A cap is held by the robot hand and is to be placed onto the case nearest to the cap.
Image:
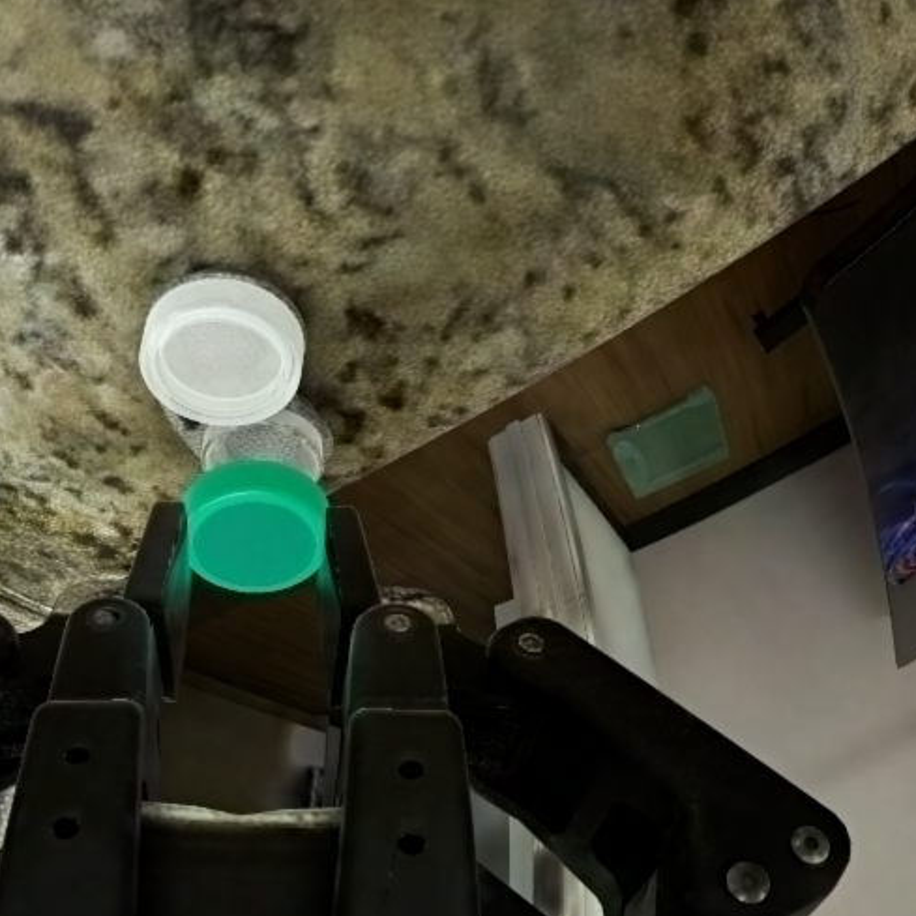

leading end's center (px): (255, 517)
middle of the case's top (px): (261, 466)
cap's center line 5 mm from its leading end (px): (254, 534)
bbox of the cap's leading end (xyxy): [180, 458, 330, 566]
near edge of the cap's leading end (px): (259, 458)
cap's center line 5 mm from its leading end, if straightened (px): (253, 537)
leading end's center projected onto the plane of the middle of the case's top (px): (260, 461)

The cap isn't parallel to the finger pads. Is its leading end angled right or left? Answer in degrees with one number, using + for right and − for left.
0

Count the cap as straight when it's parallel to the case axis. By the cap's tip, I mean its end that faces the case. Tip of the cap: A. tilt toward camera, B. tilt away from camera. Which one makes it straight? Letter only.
A

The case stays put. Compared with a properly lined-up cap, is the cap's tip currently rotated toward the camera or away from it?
The tip is rotated 12° away from the camera.

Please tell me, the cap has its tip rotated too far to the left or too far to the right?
Too far to the left.
